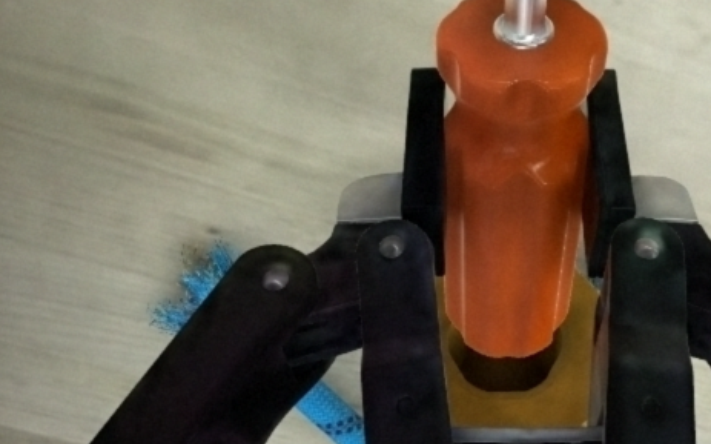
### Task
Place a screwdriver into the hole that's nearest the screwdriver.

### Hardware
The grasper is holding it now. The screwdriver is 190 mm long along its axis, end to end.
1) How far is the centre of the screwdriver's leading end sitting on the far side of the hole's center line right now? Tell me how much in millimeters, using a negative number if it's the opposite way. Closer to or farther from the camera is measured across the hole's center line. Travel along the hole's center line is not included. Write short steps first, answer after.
Leading end at (506, 313), hole at (504, 338)
Gap along the axis ≈ 18.6 mm
Pushed straight in, it lands at (504, 348)
Its miss has a component of 9.8 px nearer to the camera
Scale that way ≈ 3.45 px/mm
Offset = 9.8 / 3.45 = 2.8 mm
Final answer: -2.8

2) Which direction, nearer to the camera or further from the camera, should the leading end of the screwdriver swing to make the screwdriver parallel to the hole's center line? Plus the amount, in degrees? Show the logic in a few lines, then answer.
If it were straight, the screwdriver would be seen about 30° from end-on
It's seen about 34° from end-on
Its tail end leans 34 - 30 = 4° further from the camera, so its leading end points nearer to the camera
Final answer: 4° further

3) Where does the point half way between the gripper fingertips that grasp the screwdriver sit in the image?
(513, 98)

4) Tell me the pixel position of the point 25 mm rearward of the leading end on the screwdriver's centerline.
(510, 249)

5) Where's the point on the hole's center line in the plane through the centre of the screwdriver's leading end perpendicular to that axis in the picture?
(506, 303)
